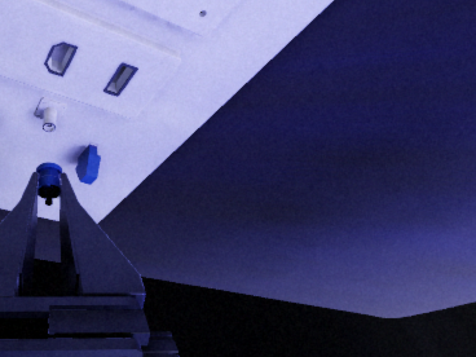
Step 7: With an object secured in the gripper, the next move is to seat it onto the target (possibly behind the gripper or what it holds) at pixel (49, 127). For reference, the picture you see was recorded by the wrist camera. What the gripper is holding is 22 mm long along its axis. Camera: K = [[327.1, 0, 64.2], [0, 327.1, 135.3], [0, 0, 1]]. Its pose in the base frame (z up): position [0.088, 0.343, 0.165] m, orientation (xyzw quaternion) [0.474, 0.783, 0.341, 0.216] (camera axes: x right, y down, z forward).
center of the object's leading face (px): [49, 170]
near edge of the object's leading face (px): [49, 161]
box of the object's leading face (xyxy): [36, 161, 62, 178]
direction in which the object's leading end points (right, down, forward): [-0.01, -0.72, 0.70]
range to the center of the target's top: 20.6 cm
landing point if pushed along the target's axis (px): [51, 126]

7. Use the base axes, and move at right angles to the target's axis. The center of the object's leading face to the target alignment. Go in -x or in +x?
+x

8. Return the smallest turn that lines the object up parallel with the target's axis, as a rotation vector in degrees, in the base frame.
[0, 2, 0]

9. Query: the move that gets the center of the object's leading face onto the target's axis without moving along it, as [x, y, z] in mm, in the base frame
[2.1, -0.9, 0.0]

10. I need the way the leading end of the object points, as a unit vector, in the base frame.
[0.04, -0.01, -1.00]

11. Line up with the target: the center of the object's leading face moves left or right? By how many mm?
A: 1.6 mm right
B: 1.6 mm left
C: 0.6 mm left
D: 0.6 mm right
B

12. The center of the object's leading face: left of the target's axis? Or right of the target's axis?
right

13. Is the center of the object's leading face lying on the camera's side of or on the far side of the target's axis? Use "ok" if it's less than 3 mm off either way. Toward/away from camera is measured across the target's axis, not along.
ok

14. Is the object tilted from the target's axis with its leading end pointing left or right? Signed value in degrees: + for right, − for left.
-1
